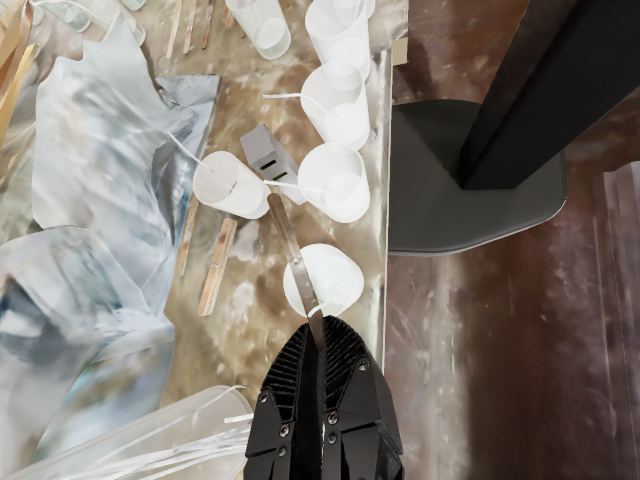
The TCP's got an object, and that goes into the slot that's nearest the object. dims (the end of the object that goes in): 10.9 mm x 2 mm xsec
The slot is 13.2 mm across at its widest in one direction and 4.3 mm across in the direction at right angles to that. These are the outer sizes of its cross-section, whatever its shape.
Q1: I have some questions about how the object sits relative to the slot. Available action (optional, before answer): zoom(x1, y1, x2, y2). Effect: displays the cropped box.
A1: zoom(220, 150, 330, 260)
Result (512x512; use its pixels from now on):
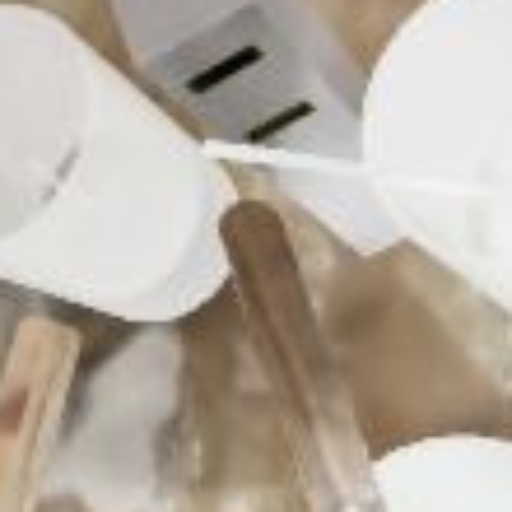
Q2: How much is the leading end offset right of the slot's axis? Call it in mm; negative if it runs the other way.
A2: -5.4
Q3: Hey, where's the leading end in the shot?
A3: [241, 202]
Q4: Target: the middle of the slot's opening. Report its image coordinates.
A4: [224, 70]
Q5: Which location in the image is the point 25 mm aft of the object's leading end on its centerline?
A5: [285, 329]
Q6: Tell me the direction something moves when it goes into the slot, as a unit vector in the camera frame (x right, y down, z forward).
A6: [-0.37, -0.89, 0.28]
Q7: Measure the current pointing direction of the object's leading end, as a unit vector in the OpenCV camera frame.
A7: [-0.35, -0.89, 0.29]
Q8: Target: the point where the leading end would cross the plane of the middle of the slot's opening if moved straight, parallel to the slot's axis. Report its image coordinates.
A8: [200, 93]
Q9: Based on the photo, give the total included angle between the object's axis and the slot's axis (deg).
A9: 1
